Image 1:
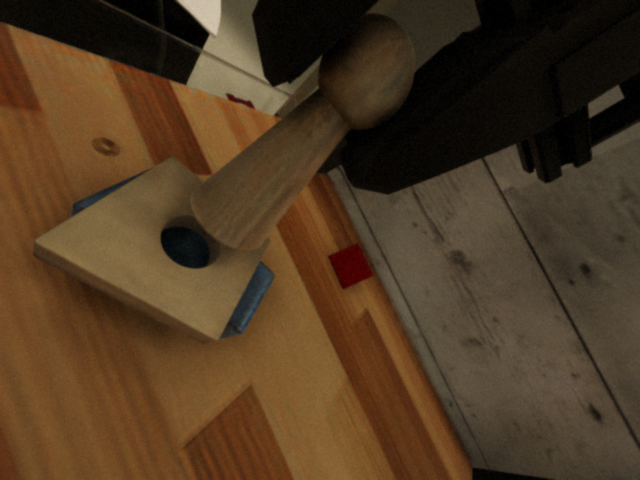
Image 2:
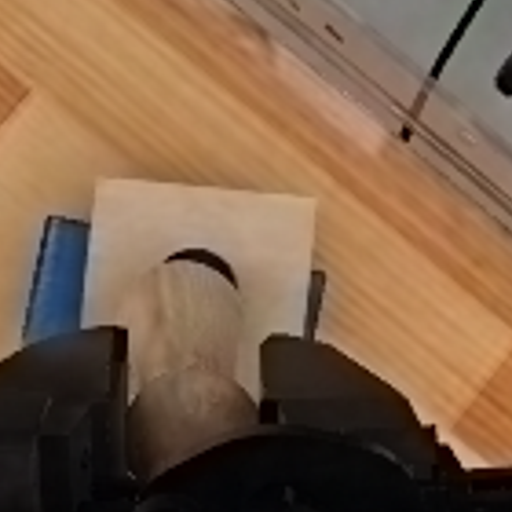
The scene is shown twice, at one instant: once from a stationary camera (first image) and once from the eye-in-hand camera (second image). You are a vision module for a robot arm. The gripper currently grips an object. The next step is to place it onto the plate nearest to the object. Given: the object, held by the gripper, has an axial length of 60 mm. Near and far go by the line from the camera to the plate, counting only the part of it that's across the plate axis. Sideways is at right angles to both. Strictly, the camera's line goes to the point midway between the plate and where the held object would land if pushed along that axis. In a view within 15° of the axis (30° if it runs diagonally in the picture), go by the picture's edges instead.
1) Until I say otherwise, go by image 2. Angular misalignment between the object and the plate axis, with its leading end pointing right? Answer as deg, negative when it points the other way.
-1
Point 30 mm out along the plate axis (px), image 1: (246, 190)
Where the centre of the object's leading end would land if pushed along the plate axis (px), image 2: (179, 316)
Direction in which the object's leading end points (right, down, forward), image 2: [-0.07, -0.16, 0.99]
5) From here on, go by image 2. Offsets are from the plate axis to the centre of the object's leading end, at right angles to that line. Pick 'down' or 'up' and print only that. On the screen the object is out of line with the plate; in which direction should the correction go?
up
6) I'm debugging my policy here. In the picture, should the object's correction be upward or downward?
Upward
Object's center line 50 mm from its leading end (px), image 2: (193, 437)
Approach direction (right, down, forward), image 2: [-0.06, 0.10, 0.99]
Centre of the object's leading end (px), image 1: (229, 218)
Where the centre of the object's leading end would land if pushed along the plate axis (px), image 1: (210, 235)
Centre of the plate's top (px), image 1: (193, 240)
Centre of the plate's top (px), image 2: (196, 293)
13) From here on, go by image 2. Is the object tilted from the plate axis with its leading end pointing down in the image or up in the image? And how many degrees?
Up, 15°
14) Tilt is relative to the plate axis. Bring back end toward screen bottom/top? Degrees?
Toward screen top, 15°
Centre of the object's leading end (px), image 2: (180, 320)
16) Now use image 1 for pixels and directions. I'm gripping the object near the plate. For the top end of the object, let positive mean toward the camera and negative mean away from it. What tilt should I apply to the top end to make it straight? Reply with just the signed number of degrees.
14
